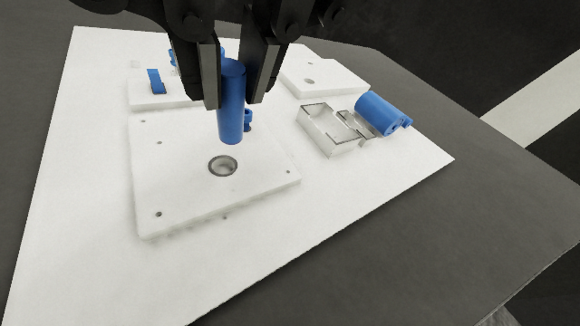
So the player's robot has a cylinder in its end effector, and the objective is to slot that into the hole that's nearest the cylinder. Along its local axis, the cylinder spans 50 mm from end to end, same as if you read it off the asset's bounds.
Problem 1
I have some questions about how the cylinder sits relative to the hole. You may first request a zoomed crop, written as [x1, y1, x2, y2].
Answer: [150, 40, 300, 190]
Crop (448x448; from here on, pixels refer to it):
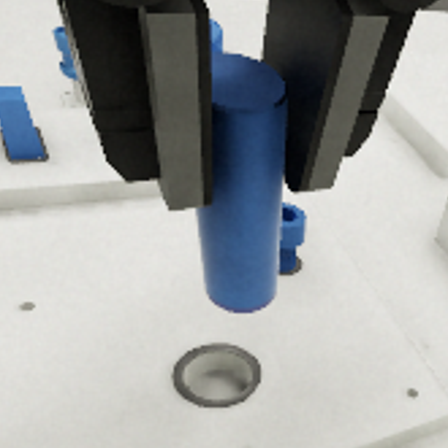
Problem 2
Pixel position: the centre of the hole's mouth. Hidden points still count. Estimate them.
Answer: (218, 374)
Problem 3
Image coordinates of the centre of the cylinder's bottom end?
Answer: (241, 287)
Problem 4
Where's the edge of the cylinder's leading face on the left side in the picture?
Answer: (204, 287)
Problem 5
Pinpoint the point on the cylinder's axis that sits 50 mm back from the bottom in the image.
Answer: (238, 82)
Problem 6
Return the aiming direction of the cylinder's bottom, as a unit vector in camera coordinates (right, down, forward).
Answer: [-0.26, 0.53, 0.81]
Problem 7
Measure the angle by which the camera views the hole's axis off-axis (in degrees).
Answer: 39°
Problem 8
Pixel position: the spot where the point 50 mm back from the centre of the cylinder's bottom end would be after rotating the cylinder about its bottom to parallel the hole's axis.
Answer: (236, 60)
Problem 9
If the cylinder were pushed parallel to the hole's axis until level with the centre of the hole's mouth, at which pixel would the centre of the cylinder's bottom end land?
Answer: (242, 359)
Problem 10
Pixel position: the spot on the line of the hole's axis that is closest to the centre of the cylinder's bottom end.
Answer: (212, 302)
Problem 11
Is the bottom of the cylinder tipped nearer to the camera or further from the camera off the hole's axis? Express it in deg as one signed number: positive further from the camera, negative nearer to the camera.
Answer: +8
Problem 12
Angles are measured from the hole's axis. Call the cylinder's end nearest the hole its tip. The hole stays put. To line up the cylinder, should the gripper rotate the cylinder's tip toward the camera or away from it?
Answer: Rotate the tip 8° toward the camera.
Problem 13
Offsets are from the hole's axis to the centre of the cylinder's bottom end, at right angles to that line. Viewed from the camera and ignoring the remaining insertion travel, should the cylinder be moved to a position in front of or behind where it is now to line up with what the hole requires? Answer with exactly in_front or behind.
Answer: in_front
